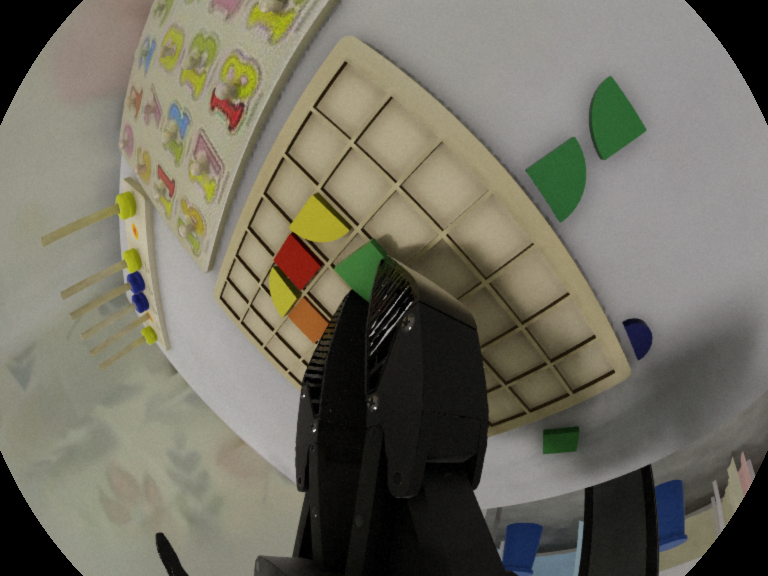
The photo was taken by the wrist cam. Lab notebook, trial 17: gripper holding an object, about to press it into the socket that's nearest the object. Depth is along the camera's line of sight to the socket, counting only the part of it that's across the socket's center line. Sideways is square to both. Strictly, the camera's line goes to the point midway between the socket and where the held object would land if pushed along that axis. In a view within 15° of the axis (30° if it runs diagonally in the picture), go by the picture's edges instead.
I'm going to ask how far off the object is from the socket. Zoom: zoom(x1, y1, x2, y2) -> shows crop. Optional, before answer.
zoom(300, 170, 450, 320)
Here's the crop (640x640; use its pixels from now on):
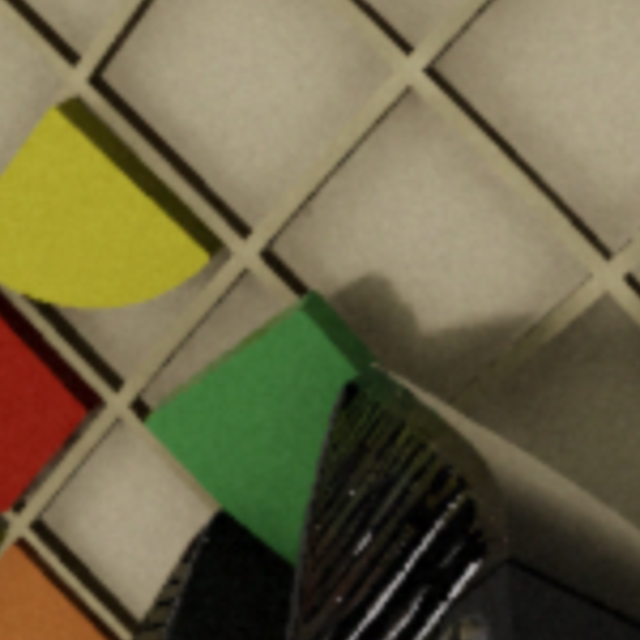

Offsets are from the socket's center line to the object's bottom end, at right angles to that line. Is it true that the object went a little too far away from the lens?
No

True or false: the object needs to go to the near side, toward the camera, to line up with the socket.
False

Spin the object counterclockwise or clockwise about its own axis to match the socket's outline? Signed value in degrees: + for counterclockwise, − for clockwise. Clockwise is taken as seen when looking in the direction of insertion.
10

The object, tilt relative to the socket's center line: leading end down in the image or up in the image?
up

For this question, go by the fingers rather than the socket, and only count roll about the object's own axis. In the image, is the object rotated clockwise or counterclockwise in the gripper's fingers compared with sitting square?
clockwise

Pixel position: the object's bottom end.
(307, 430)

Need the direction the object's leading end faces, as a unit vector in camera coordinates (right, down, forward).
[0.25, -0.59, 0.77]

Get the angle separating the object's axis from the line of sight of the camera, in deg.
38°

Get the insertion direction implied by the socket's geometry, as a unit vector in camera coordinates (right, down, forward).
[0.39, -0.45, 0.80]

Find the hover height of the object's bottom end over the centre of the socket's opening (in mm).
6 mm

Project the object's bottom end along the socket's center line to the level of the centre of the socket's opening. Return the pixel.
(327, 411)

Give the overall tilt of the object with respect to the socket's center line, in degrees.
11°
